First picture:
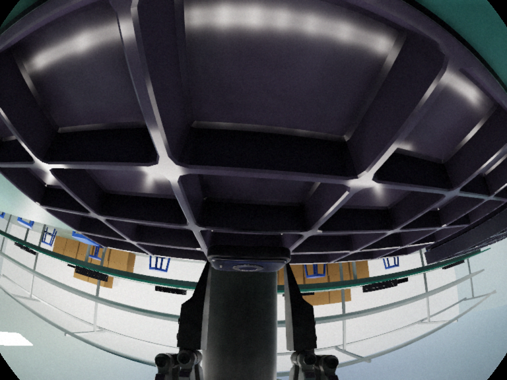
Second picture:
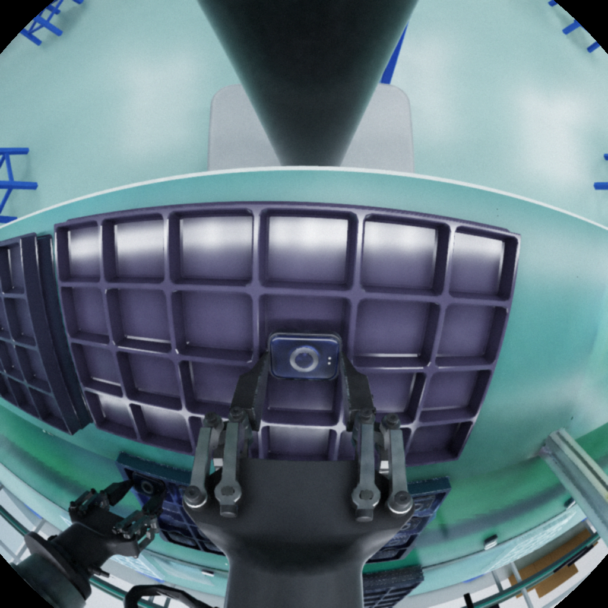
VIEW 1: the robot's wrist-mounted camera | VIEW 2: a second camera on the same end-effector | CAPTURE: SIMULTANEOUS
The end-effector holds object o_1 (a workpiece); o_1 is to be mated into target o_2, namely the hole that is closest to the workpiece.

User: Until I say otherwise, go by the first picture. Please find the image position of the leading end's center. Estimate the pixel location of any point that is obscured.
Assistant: (248, 253)
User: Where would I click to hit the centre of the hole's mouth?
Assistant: (249, 244)
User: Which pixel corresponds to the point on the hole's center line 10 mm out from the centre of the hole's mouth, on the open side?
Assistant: (249, 257)
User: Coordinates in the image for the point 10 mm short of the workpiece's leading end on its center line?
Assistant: (248, 267)
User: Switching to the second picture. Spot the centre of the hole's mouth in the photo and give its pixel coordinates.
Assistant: (303, 332)
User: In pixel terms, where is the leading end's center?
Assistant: (304, 353)
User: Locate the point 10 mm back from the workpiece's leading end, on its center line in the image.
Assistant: (304, 360)
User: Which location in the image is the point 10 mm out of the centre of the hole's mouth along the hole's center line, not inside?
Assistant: (303, 337)
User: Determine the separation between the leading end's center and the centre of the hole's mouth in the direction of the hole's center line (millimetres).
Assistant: 9.5
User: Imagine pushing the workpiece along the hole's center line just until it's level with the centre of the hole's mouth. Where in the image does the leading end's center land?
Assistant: (304, 347)
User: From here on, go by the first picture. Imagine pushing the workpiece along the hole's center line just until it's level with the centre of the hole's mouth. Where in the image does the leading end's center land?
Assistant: (248, 239)
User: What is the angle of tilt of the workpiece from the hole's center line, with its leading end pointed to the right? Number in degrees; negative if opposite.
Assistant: 0
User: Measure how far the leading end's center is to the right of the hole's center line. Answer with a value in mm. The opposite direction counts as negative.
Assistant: -0.7
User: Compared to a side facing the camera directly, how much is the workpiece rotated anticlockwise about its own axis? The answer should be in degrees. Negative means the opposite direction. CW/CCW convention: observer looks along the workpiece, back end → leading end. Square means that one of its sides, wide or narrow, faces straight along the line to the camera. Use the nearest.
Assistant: -4
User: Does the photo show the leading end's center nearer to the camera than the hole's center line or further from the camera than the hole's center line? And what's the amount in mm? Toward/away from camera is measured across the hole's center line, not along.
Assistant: 12.3 mm nearer
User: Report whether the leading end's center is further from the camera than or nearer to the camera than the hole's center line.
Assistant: nearer
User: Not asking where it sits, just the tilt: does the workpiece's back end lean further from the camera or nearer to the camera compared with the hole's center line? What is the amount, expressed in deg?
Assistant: 3° nearer
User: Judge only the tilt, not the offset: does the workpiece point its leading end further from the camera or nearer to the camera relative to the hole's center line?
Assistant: further
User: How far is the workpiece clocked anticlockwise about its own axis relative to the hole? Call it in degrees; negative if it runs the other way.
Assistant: 1
